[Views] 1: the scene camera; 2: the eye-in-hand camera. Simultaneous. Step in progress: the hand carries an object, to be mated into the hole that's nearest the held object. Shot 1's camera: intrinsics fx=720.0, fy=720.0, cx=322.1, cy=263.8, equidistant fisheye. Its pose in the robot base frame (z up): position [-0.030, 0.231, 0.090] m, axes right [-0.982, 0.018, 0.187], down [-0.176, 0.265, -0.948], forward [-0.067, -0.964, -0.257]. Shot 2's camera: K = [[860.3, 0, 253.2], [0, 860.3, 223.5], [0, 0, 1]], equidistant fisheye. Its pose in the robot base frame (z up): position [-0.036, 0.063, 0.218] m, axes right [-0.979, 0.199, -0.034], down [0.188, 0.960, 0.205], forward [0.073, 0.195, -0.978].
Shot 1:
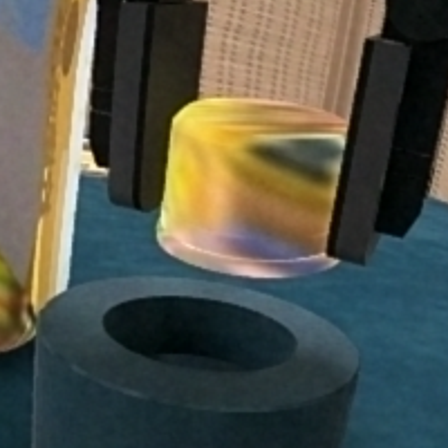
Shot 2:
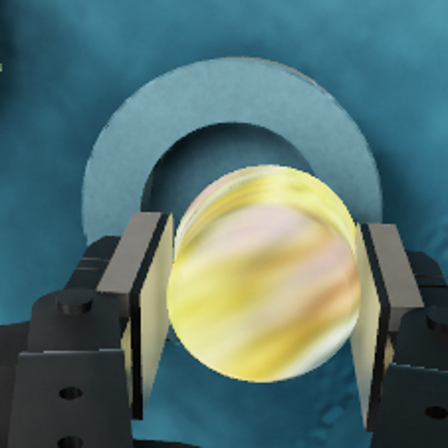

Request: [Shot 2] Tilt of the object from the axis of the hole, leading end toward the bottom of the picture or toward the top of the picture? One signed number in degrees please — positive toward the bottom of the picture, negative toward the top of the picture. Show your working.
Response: Leading end at [265, 250]
20 mm back along its center line: [262, 295]
If it were straight, that would be at [263, 278]
The difference has a component of 17.7 px toward the bottom of the picture
At about 5.66 px/mm, that's 17.7 / 5.66 = 3.1 mm
Its tail end leans asin(3.1 / 20) = 9° that way, so its leading end points toward the top of the picture
So: -9
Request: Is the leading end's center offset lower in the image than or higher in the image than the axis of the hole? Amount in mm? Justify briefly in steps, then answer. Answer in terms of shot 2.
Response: Leading end at [265, 250], hole at [230, 212]
Gap along the axis ≈ 21.4 mm
Pushed straight in, it lands at [267, 227]
Its miss has a component of 14.3 px toward the bottom of the picture
Scale that way ≈ 4.55 px/mm
Offset = 14.3 / 4.55 = 3.1 mm
So: 3.1 mm lower
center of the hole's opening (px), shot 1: [200, 329]
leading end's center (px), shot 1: [250, 239]
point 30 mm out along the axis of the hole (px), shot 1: [223, 183]
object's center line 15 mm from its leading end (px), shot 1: [260, 162]
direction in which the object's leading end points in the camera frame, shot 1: [-0.15, 0.90, 0.40]
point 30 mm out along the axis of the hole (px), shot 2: [220, 244]
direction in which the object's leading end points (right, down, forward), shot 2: [0.04, -0.36, 0.93]
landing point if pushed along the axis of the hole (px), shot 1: [233, 344]
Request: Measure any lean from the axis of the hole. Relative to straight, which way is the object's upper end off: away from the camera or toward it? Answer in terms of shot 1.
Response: Its upper end is off toward the camera.
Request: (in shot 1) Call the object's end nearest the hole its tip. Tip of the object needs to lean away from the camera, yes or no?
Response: No
